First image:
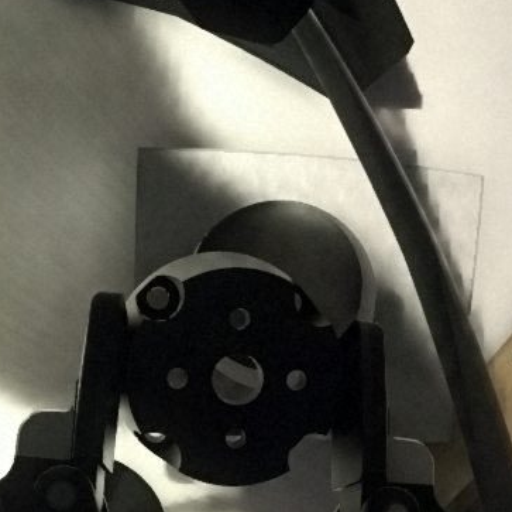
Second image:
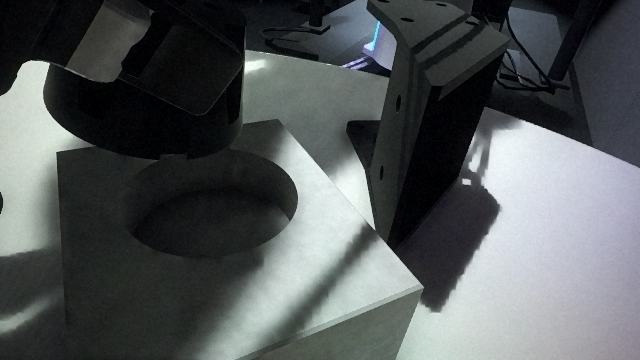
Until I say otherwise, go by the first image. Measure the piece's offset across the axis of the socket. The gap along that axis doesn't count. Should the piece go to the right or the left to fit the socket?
It should go to the right.

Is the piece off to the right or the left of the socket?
It's off to the left.

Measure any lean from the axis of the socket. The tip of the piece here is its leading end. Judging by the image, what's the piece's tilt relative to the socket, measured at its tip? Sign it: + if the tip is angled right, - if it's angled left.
-8°

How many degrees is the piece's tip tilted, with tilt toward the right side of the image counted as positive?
-8°

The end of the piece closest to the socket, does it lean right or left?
It leans left.

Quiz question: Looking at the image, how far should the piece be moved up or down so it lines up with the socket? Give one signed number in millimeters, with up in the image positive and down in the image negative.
+13 mm

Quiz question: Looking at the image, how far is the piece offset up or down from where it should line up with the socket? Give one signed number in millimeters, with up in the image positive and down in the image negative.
-13 mm

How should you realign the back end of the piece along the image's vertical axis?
Tilt it down

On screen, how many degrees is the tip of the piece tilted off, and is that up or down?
12°, down
